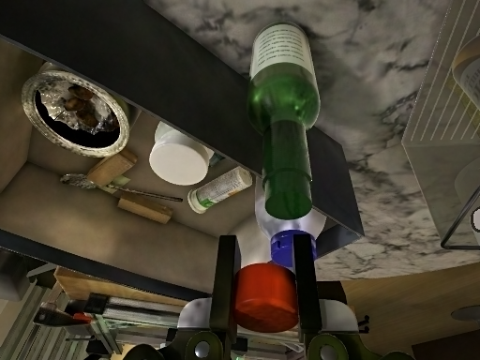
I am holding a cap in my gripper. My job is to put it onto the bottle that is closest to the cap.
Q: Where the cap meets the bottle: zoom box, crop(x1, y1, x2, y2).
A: crop(130, 120, 370, 360)
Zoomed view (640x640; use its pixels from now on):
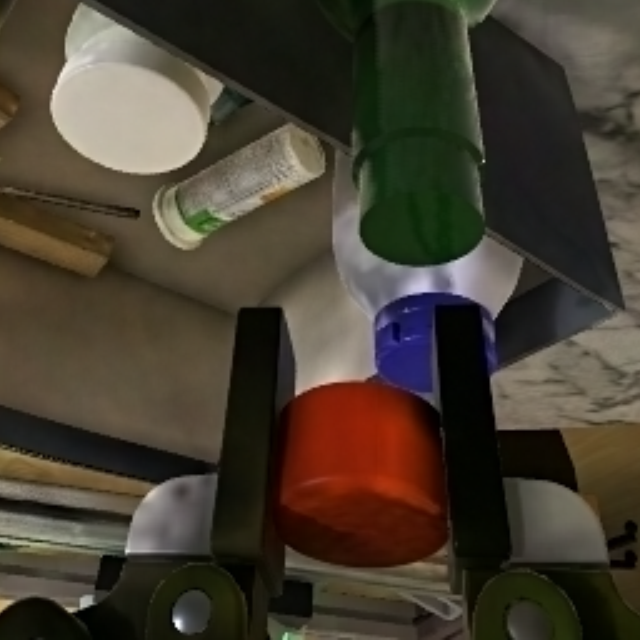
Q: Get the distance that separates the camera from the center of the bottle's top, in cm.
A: 14.3 cm
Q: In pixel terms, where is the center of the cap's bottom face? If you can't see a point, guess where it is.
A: (361, 430)
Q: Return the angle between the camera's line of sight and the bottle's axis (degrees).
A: 52.9
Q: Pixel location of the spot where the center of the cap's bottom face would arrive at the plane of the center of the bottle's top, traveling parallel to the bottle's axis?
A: (363, 236)
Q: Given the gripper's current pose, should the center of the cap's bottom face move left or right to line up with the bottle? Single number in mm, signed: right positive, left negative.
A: 10.5
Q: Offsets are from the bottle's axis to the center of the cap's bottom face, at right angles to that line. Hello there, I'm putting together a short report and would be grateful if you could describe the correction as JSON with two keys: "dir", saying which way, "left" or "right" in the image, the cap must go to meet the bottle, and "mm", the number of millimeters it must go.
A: {"dir": "right", "mm": 10.5}
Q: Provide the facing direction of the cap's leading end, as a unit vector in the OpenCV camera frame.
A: [0.08, -0.64, 0.77]
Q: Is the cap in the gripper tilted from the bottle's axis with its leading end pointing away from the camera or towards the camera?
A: away
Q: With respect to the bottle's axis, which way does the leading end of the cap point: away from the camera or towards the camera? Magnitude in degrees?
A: 8.1 degrees away
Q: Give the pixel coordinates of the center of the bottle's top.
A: (421, 231)
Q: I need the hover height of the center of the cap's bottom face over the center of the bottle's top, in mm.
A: 36.6
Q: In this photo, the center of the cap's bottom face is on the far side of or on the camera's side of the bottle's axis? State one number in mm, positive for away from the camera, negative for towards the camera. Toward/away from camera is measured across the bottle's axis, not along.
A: 1.5
